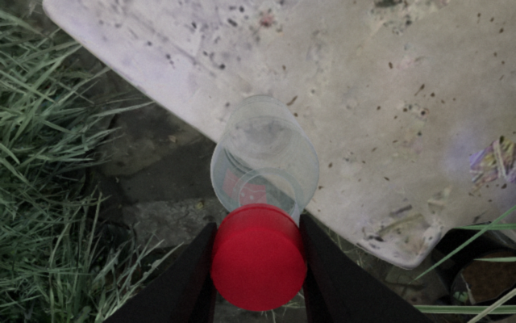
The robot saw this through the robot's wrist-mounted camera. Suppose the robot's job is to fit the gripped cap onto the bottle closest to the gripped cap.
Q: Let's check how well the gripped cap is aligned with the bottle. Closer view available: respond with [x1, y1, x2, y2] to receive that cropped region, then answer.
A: [190, 120, 360, 290]
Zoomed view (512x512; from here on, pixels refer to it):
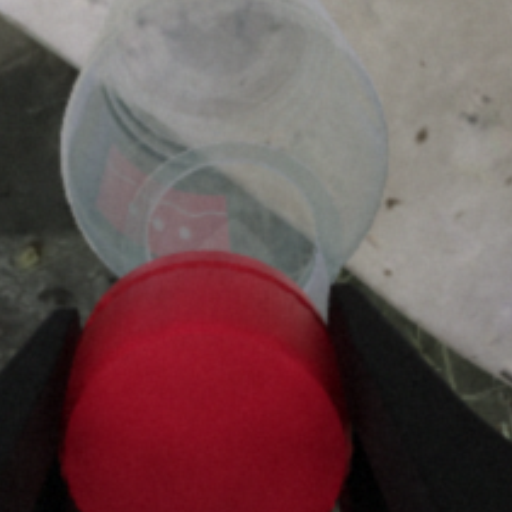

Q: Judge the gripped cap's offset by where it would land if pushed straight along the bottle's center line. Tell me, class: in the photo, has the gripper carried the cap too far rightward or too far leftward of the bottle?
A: It has carried it too far leftward.

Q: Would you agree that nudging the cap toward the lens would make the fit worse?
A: No

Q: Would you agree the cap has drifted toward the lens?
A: No

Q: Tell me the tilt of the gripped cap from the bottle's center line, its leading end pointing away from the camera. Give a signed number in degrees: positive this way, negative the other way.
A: 2
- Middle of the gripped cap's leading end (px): (205, 369)
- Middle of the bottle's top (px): (237, 300)
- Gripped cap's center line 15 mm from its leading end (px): (204, 443)
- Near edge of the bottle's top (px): (233, 212)
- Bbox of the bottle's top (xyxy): [144, 213, 331, 381]

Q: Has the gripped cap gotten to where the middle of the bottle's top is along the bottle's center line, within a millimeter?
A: No
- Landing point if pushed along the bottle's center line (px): (204, 325)
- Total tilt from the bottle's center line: 2°
